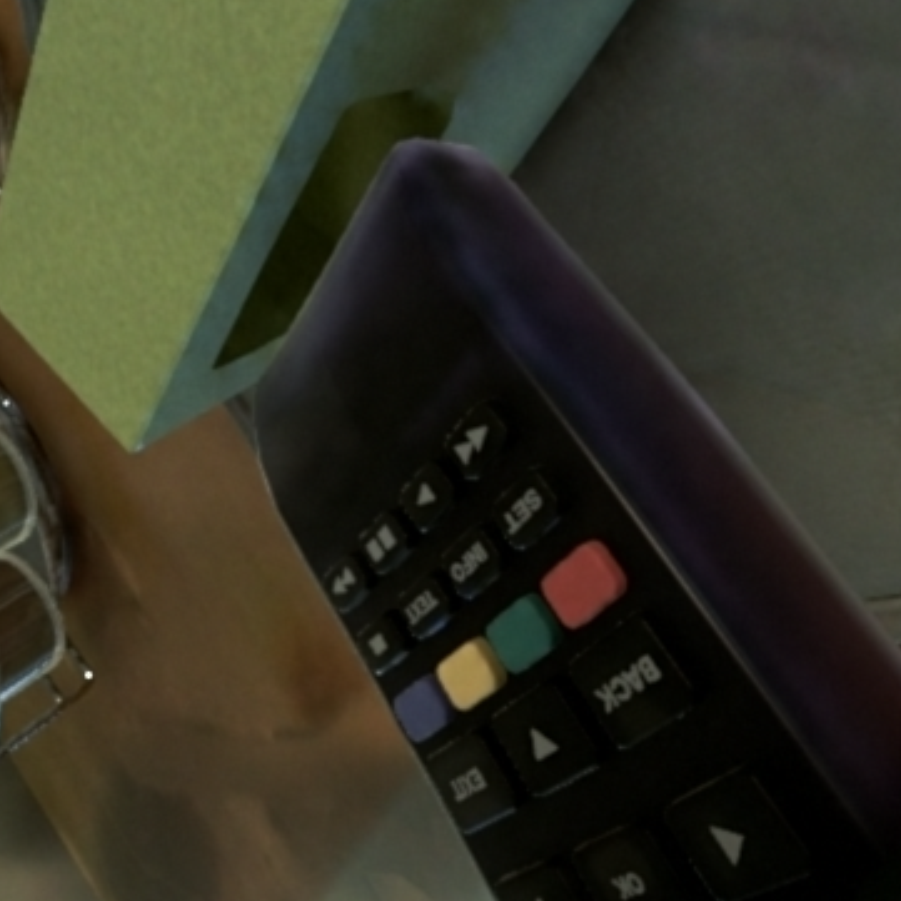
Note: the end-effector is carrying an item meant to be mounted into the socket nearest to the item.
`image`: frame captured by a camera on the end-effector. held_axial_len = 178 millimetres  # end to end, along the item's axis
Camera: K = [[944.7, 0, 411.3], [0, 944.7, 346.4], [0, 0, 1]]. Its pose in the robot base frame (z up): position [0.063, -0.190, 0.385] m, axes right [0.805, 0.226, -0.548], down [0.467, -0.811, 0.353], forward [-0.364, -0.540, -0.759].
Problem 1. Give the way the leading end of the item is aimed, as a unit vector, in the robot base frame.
[-0.91, 0.30, -0.27]
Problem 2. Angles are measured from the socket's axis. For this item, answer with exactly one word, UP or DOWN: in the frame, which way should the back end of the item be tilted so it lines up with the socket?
UP
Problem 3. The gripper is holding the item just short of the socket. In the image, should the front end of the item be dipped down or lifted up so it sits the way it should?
down
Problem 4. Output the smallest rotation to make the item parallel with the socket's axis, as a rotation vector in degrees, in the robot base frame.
[5, 15, 1]
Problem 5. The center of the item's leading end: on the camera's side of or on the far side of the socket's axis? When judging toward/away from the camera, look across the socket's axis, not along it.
Camera's side
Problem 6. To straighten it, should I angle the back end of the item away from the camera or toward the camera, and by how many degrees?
Away from the camera, 12 degrees
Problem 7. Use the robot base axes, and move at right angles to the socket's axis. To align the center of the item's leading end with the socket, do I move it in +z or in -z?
-z
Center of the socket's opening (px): (340, 227)
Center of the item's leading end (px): (356, 265)
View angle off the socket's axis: 71°
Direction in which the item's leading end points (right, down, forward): [-0.52, -0.77, 0.37]
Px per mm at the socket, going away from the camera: 2.6
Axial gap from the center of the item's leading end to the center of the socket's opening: 6 mm
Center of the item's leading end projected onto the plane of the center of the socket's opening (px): (319, 230)
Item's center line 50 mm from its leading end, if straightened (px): (671, 572)
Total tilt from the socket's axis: 16°
